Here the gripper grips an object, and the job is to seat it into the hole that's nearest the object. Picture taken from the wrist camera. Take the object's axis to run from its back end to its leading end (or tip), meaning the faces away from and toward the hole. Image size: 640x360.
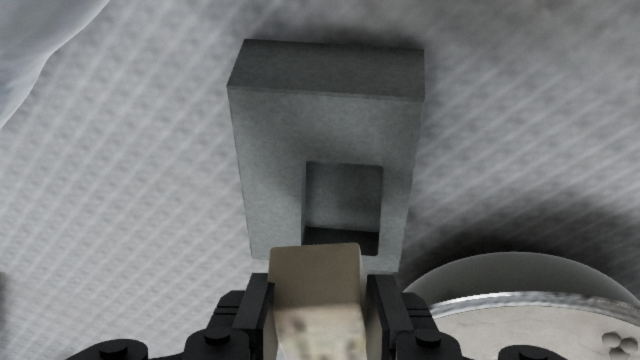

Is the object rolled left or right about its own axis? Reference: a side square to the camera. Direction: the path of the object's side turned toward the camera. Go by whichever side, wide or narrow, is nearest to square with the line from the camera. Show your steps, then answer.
Across its leading end, its midline runs from (279, 283) to (367, 279)
Square to the camera, that would run from (278, 280) to (367, 282)
So it's rolled about 8° left
=> Left
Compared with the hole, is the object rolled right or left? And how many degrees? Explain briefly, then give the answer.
Across its leading end, its midline runs from (279, 283) to (367, 279)
Matched to the hole, that would run from (278, 280) to (367, 281)
So it's rolled about 7° left
=> 7° left
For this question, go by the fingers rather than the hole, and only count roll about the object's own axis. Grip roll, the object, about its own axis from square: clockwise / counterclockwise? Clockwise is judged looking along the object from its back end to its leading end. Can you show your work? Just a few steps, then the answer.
Across its leading end, its midline runs from (279, 283) to (367, 279)
Square in the fingers, that would run from (278, 280) to (367, 282)
So it's rolled about 8° counterclockwise
=> Counterclockwise
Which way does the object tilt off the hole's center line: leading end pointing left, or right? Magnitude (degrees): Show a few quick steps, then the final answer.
Leading end at (323, 281)
10 mm back along its center line: (322, 313)
If it were straight, that would be at (318, 311)
The difference has a component of 3.7 px right
At about 3.63 px/mm, that's 3.7 / 3.63 = 1.0 mm
Its back end leans asin(1.0 / 10) = 6° that way, so its leading end points left
=> 6° left
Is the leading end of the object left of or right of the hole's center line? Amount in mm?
2.5 mm left
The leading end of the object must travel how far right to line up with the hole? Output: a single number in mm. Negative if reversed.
2.5
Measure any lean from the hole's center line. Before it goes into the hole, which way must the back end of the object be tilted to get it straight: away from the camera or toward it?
The back end must be tilted 7° toward the camera.
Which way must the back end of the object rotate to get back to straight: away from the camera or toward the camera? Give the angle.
Toward the camera, 7°
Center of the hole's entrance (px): (340, 211)
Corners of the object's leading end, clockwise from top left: (264, 245), (362, 241), (372, 310), (291, 313)
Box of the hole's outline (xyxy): [297, 159, 387, 256]
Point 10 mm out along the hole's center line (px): (337, 235)
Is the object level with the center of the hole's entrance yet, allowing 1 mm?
No
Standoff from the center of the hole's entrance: 27.3 mm
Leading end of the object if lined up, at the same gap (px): (331, 282)
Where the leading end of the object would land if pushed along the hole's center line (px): (332, 210)
